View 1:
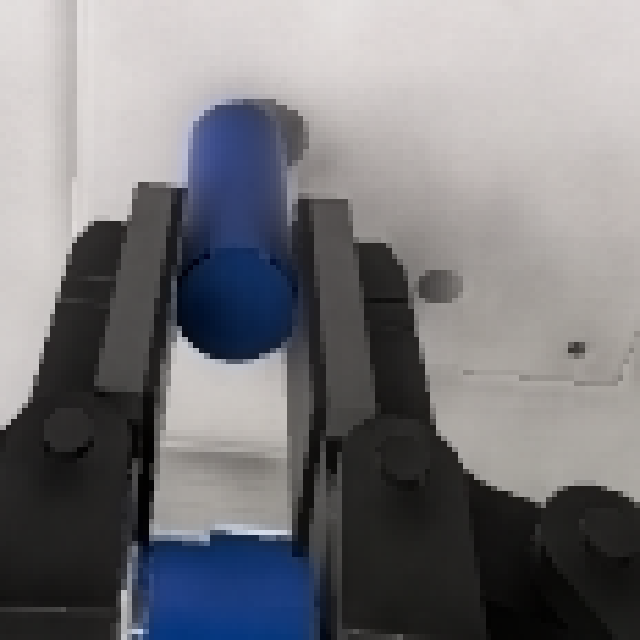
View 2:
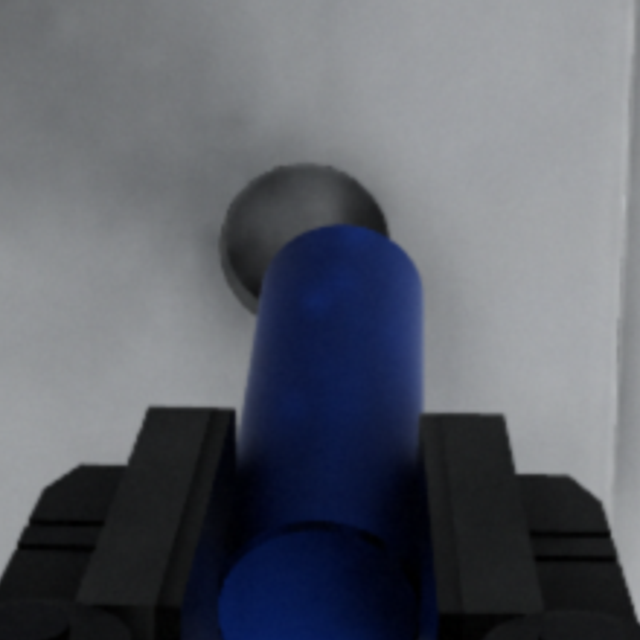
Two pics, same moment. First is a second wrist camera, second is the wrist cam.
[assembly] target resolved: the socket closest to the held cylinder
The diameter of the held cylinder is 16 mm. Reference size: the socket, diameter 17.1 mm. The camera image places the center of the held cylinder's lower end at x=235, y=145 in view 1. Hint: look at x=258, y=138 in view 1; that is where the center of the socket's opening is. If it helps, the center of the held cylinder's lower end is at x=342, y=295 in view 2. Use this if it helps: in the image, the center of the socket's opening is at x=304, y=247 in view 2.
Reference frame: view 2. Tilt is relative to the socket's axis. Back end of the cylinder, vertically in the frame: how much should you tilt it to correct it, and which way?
18°, up
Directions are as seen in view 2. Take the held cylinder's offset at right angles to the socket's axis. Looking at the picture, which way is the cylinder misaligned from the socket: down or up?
Down
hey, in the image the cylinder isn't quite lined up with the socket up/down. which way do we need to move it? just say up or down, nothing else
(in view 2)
up
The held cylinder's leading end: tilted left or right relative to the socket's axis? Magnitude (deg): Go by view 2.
2° right
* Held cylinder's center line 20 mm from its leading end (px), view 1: x=235, y=200
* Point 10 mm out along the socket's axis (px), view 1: x=257, y=178
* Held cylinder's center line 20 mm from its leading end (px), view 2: x=334, y=404
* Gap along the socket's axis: 6 mm
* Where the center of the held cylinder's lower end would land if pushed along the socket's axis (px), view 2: x=343, y=282
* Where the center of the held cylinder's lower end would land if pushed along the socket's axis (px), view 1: x=237, y=120
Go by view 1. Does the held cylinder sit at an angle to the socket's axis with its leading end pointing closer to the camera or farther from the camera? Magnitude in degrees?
18° farther
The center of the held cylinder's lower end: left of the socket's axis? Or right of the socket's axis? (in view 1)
Left
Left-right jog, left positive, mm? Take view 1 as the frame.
-4 mm
